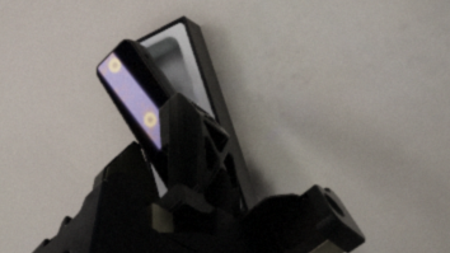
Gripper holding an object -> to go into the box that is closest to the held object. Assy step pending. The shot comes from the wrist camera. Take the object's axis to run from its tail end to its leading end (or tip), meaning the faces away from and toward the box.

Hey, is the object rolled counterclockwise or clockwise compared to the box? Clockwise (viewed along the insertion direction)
counterclockwise

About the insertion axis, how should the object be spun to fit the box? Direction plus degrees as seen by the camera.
CW 18°

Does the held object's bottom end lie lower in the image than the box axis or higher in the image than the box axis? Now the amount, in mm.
higher, 1 mm

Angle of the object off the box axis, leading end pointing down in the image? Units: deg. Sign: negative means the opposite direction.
-3

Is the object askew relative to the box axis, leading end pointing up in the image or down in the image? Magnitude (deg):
up, 3°
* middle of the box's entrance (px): (174, 122)
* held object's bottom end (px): (170, 121)
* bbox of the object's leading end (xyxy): [113, 42, 240, 208]
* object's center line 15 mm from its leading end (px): (156, 123)
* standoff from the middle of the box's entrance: 5 mm
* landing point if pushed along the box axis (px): (175, 121)
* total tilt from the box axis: 3°
